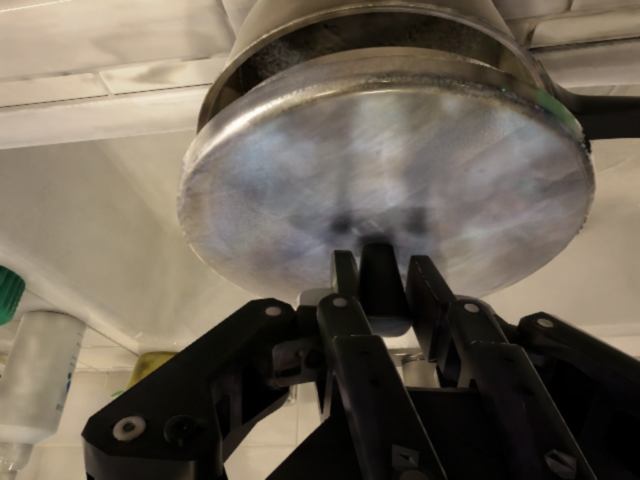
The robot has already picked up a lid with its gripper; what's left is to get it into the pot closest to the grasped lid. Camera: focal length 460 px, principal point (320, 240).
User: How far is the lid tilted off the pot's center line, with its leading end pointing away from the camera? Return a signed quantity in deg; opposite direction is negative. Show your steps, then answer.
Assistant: If it were straight, the lid would be seen about 54° from end-on
It's seen about 53° from end-on
Its rear end leans 54 - 53 = 1° toward the camera, so its leading end points away from the camera
Answer: 1
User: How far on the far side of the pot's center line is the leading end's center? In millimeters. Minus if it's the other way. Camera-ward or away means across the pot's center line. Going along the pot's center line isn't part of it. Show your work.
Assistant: Leading end at (374, 193), pot at (370, 164)
Gap along the axis ≈ 25.1 mm
Pushed straight in, it lands at (371, 148)
Its miss has a component of 16.0 px toward the camera
Scale that way ≈ 1.43 px/mm
Offset = 16.0 / 1.43 = 11.2 mm
Answer: -11.2
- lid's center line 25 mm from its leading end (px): (377, 244)
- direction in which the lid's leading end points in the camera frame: [0.02, -0.85, 0.53]
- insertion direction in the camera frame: [0.01, -0.86, 0.50]
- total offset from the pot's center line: 11.2 mm
